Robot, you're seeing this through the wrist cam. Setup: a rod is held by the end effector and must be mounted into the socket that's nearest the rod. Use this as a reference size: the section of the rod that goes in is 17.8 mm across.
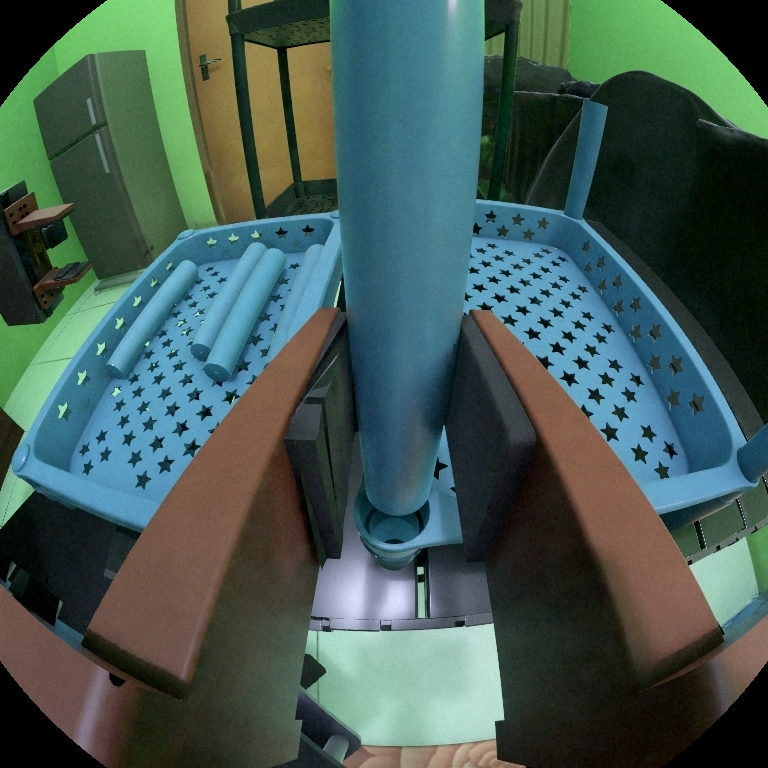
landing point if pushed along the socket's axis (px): [397, 493]
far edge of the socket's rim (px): [395, 478]
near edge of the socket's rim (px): [393, 543]
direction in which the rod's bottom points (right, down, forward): [0.01, 0.78, 0.62]
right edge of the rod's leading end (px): [429, 490]
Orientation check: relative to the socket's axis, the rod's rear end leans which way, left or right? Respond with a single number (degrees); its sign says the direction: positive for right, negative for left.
1
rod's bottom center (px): [397, 490]
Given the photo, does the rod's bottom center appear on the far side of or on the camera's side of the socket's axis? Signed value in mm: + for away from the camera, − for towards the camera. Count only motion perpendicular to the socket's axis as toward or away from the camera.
5.1
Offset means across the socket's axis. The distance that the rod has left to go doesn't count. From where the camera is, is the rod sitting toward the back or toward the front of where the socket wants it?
back
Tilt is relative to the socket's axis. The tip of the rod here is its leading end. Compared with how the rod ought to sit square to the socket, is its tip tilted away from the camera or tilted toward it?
Toward it
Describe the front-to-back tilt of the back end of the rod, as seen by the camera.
Leaning away from the camera
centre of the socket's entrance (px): [394, 510]
